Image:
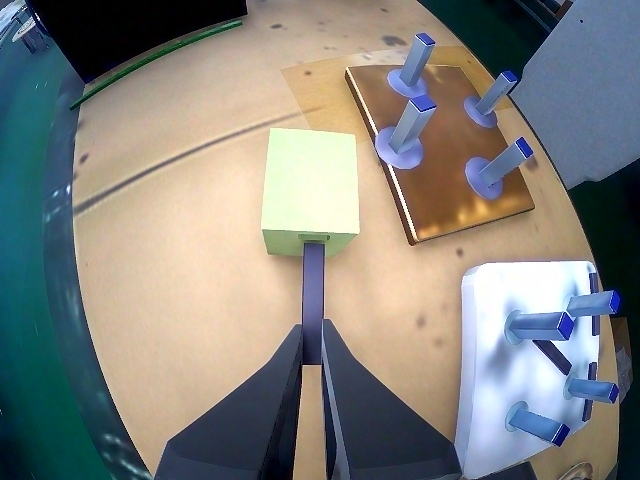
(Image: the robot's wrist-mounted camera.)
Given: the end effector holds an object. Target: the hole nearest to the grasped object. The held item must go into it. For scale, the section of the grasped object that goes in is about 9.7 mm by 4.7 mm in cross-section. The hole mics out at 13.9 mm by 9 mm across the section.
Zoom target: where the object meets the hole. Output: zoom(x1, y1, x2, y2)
zoom(250, 200, 380, 330)
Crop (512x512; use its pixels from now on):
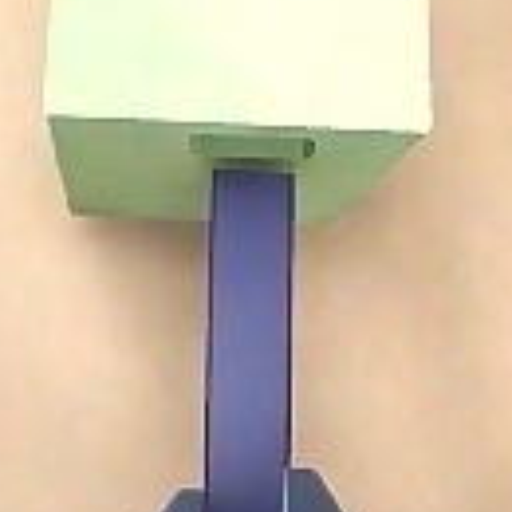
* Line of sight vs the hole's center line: 75 degrees
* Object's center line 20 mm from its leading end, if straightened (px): [251, 351]
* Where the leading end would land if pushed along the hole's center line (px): [254, 159]
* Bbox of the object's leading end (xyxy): [212, 163, 294, 177]
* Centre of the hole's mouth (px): [252, 147]
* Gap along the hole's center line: 1.2 mm
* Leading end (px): [254, 170]
